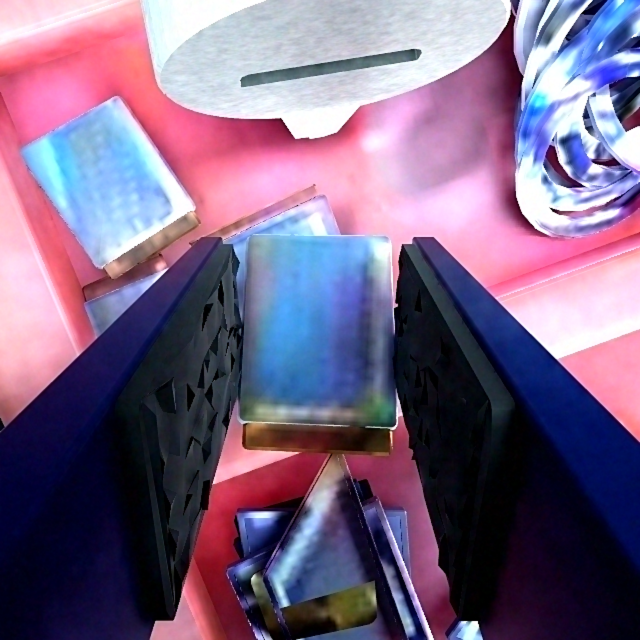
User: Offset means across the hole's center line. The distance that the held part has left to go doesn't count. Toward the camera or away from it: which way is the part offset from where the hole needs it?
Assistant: Away
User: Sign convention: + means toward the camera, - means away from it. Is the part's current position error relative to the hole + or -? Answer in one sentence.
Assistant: The error is -.
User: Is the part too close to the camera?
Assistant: No.
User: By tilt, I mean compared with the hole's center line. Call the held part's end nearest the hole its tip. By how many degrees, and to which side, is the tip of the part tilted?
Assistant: 8.2° to the right
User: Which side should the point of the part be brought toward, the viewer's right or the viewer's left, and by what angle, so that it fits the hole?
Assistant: The viewer's left, 8.2°
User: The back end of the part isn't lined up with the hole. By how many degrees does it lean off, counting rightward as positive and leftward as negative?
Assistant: -8.2°
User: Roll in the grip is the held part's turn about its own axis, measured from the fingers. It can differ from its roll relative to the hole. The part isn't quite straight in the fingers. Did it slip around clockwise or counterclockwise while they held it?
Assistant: It slipped around clockwise, 6.8 degrees.
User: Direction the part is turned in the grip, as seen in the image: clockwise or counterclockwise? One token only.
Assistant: clockwise
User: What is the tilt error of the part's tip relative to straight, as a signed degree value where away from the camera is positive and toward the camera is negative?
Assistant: +21.3°
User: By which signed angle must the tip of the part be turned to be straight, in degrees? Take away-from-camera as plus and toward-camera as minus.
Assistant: -21.3°
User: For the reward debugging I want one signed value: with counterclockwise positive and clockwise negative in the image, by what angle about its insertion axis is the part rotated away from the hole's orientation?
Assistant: -5.4°
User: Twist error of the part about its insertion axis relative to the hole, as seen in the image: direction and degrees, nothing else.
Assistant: clockwise 5.4°
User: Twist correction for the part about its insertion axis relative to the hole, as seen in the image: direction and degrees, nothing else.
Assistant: counterclockwise 5.4°
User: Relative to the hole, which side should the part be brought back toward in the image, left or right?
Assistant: Right
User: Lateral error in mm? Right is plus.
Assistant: -6.3 mm
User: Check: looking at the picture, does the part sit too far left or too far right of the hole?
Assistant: Too far left
